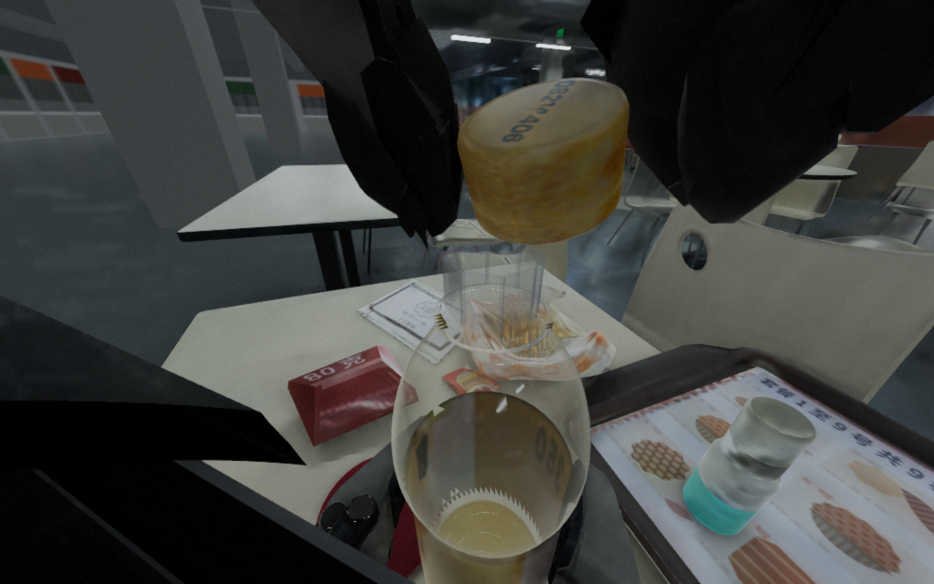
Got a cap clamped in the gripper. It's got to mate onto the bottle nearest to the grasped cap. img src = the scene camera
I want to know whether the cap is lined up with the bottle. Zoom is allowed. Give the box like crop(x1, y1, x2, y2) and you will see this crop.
crop(350, 40, 710, 400)
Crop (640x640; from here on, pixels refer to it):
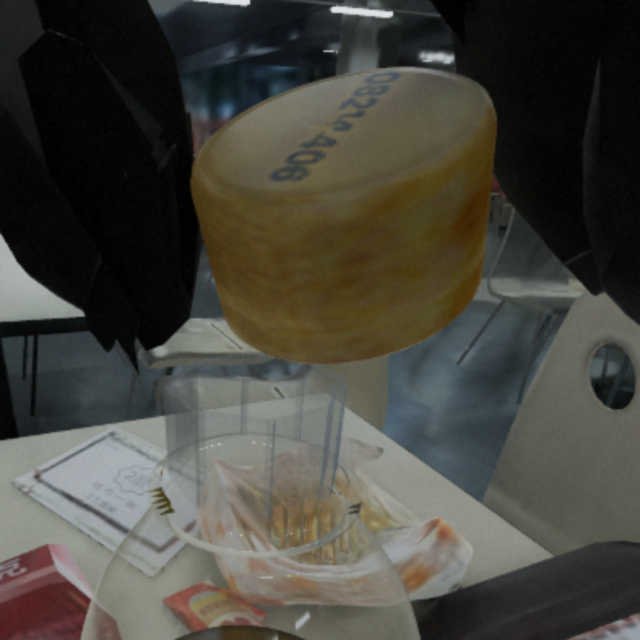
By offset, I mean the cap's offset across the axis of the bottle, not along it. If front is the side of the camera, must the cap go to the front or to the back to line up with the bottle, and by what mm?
To the front, 2.0 mm.
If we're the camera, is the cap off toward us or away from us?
away from us
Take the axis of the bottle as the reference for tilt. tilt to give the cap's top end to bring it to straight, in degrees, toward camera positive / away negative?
-21.5°
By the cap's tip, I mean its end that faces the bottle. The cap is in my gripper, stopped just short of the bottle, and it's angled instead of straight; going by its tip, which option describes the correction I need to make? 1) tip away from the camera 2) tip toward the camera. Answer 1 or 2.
2
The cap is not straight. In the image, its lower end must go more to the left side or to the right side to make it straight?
left
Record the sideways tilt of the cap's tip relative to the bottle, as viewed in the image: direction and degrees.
Right, 11.4°
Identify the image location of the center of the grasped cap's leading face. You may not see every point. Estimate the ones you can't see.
[343, 281]
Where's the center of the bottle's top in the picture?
[256, 382]
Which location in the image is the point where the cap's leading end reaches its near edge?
[355, 365]
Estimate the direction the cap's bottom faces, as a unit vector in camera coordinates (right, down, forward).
[0.26, 0.63, 0.73]
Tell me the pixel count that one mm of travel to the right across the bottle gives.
7.8
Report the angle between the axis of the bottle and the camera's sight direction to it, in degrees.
66.9
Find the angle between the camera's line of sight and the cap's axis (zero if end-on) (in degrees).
55.7
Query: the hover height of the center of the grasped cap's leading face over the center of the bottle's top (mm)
12.6
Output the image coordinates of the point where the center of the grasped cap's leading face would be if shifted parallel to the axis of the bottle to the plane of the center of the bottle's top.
[331, 380]
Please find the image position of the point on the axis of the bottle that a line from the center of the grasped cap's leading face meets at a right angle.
[260, 282]
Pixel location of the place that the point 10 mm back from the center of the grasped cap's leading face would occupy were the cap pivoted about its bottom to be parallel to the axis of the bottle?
[354, 187]
